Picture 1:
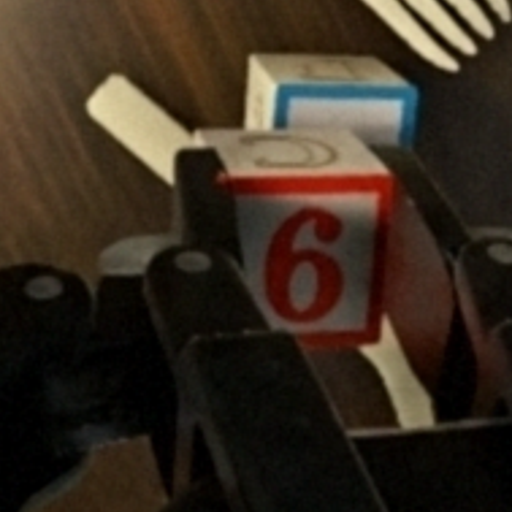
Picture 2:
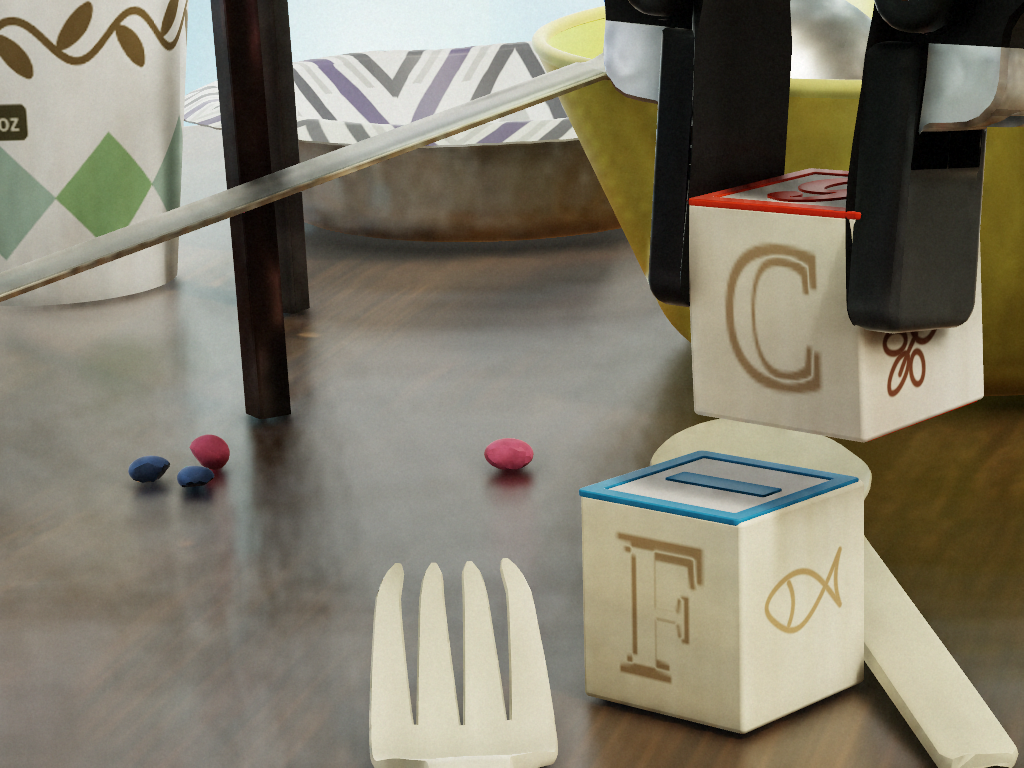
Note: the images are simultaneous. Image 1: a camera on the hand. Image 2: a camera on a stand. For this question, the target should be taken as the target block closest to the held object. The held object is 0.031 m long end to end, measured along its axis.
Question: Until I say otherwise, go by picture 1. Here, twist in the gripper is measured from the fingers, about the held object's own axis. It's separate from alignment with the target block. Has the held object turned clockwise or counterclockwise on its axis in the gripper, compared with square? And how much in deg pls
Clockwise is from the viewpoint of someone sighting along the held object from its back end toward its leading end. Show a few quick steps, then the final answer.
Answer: Across its leading end, its midline runs from (192, 206) to (344, 204)
Square in the fingers, that would run from (192, 206) to (344, 204)
So it's rolled about 0°
Final answer: 0°

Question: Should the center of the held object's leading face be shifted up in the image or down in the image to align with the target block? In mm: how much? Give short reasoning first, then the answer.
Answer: Leading end at (269, 205), target block at (341, 155)
Gap along the axis ≈ 11.6 mm
Pushed straight on, it lands at (259, 187)
Its miss has a component of 30.4 px down in the image
Scale that way ≈ 4.92 px/mm
Offset = 30.4 / 4.92 = 6.2 mm
Final answer: 6.2 mm up

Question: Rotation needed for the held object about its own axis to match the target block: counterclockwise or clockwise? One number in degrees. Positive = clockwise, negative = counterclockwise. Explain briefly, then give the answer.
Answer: Across its leading end, its midline runs from (192, 206) to (344, 204)
Matched to the target block, that would run from (192, 205) to (344, 205)
So it's rolled about 1° counterclockwise
Final answer: +1

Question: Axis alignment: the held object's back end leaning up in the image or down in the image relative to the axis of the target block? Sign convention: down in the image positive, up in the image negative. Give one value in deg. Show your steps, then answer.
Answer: Leading end at (269, 205)
30 mm back along its center line: (298, 265)
If it were straight, that would be at (299, 265)
The difference has a component of 0.4 px down in the image
At about 5.92 px/mm, that's 0.4 / 5.92 = 0.1 mm
Its back end leans asin(0.1 / 30) = 0° that way
Final answer: 0
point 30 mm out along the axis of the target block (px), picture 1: (380, 203)
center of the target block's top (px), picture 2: (720, 482)
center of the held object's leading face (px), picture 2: (839, 407)
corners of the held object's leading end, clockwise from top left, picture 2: (691, 415), (816, 373), (986, 399), (865, 444)
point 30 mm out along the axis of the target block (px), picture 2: (716, 272)
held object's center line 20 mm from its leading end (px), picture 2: (838, 264)
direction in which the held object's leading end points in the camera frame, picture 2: [0.03, 0.97, 0.23]
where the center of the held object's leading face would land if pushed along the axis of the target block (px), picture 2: (840, 489)
